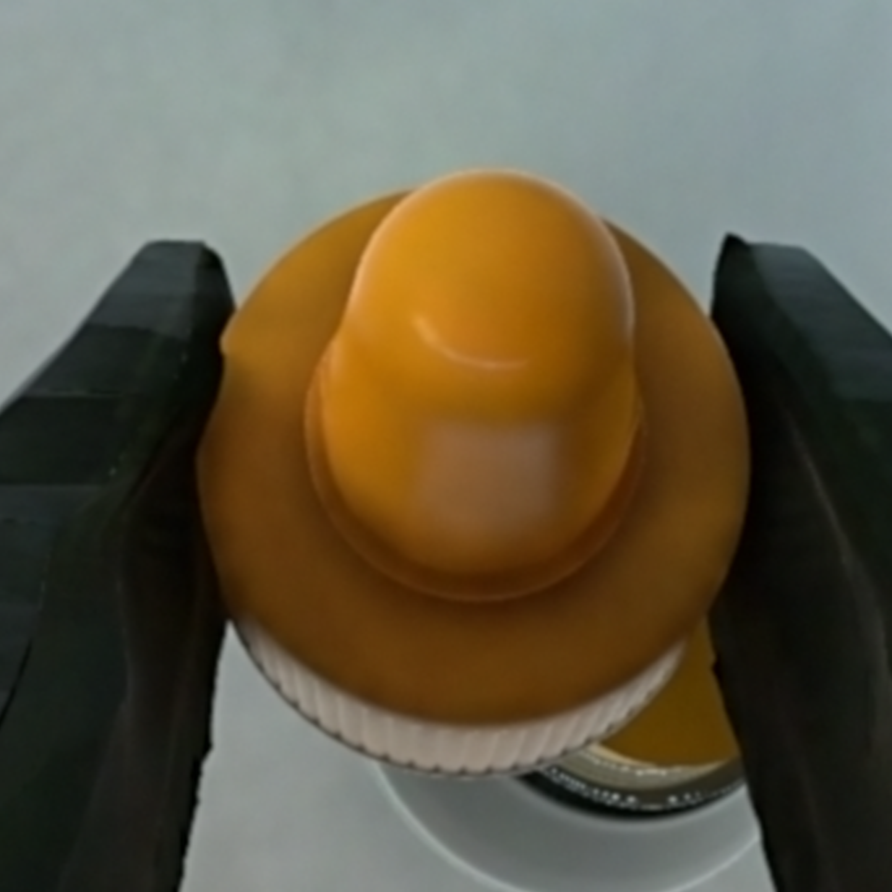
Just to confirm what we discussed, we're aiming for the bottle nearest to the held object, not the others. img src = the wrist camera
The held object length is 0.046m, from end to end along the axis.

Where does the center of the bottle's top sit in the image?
(670, 599)
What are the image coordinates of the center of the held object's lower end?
(461, 513)
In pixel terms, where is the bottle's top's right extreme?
(831, 599)
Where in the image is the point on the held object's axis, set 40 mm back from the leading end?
(498, 320)
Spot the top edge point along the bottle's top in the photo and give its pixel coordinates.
(662, 438)
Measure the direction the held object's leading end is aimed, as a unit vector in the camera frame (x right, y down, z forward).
[0.01, 0.40, 0.92]
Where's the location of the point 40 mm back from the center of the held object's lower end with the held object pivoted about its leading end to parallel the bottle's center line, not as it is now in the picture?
(497, 397)
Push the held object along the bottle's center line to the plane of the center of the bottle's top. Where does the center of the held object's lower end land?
(445, 565)
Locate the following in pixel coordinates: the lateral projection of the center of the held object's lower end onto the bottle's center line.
(749, 556)
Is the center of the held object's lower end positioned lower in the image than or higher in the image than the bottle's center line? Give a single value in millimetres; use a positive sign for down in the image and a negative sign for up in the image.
-3
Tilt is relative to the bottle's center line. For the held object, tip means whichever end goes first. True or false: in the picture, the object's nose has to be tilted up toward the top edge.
True
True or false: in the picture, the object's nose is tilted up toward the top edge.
False
